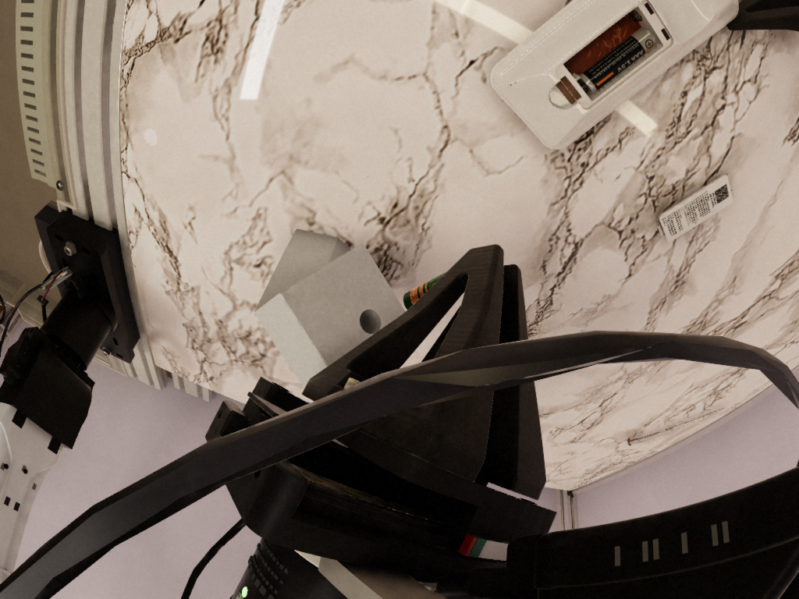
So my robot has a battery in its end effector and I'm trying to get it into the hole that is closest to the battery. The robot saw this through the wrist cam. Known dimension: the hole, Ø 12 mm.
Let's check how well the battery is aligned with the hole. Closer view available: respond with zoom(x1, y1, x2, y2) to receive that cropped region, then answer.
zoom(320, 270, 430, 380)
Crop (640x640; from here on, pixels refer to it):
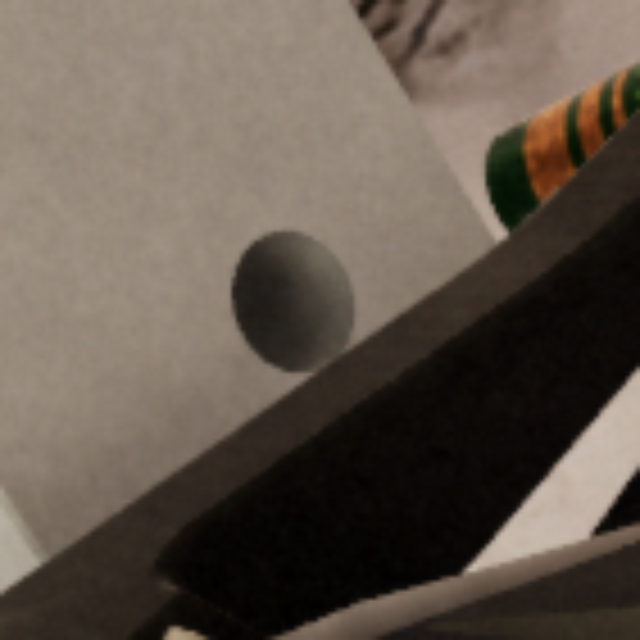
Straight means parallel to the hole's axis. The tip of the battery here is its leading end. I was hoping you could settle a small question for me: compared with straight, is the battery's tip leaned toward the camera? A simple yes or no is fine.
Yes
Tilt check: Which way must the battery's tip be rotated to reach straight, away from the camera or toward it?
The tip must be rotated 11° away from the camera.
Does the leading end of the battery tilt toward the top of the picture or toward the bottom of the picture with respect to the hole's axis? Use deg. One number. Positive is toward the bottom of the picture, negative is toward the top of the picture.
+5
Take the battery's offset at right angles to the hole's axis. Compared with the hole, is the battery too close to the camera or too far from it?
Too far
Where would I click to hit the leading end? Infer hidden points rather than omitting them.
x=523, y=198
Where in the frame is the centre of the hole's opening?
x=294, y=301
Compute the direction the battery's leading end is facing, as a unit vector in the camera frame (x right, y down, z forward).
[-0.69, 0.35, 0.63]
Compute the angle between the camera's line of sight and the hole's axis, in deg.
34°
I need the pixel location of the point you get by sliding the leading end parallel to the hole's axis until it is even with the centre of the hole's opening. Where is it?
x=306, y=275
